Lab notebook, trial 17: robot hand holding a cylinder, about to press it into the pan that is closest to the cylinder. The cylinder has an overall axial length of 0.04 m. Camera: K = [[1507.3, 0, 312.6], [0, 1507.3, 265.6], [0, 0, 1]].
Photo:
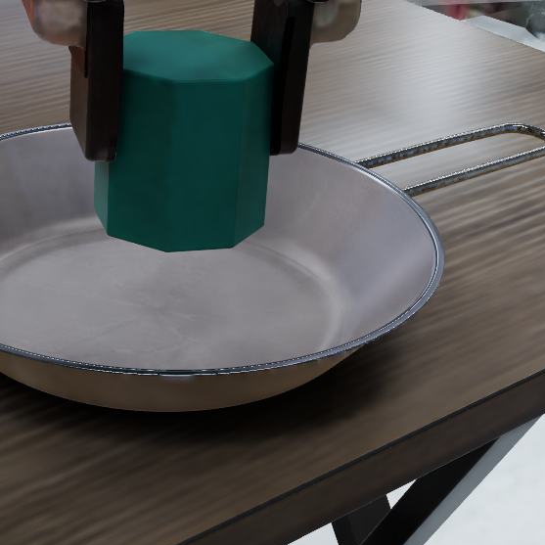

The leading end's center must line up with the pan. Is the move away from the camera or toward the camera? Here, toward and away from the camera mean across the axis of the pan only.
away

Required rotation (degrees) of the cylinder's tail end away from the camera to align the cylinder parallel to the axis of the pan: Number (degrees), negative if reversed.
-1.7

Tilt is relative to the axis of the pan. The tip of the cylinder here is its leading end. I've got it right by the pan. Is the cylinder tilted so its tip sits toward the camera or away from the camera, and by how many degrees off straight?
Tip toward the camera, 1.7°
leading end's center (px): (178, 218)
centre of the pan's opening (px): (161, 227)
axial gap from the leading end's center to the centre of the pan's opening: 6 mm
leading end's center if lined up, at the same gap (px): (162, 203)
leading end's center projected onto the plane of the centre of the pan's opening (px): (177, 242)
